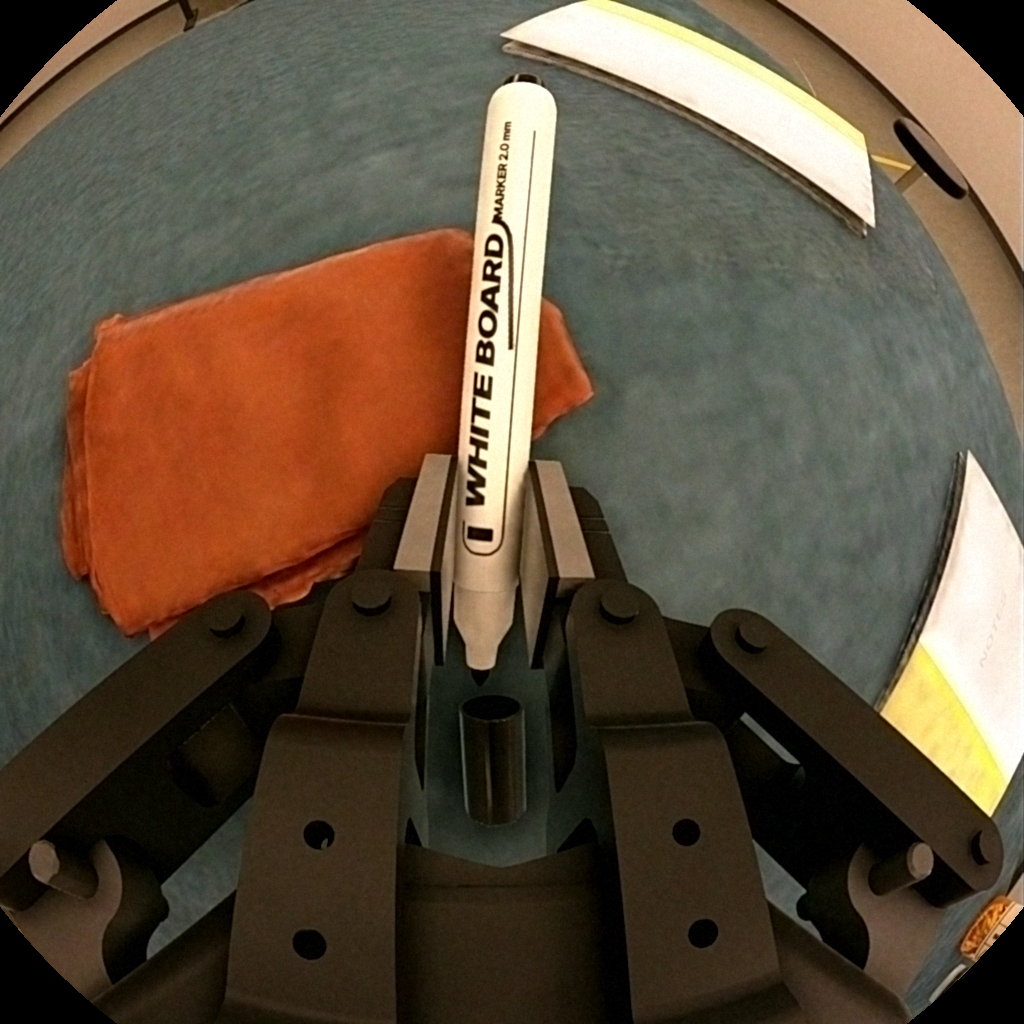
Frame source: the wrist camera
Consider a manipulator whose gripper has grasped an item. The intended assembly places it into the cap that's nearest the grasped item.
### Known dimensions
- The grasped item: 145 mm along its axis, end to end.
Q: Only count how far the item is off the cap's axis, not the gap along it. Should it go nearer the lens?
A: Yes
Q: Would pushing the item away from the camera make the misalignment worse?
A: Yes
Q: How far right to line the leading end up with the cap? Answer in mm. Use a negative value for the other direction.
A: 2.5
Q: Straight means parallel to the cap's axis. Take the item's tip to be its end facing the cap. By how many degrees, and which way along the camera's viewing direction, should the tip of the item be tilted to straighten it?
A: 10.4° toward the camera
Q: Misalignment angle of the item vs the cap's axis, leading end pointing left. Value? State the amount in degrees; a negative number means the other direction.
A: 4.4
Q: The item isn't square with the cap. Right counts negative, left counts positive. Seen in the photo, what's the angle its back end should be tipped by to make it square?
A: 4.4°
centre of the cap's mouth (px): x=491, y=706
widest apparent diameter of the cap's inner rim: 56 px
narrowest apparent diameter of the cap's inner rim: 23 px
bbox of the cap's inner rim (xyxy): [463, 695, 519, 719]
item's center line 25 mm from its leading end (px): x=485, y=585
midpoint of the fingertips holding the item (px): x=490, y=515
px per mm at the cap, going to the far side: 1.8
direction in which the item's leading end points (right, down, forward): [-0.07, 0.98, 0.19]
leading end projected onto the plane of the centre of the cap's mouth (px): x=480, y=703
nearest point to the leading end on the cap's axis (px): x=490, y=687
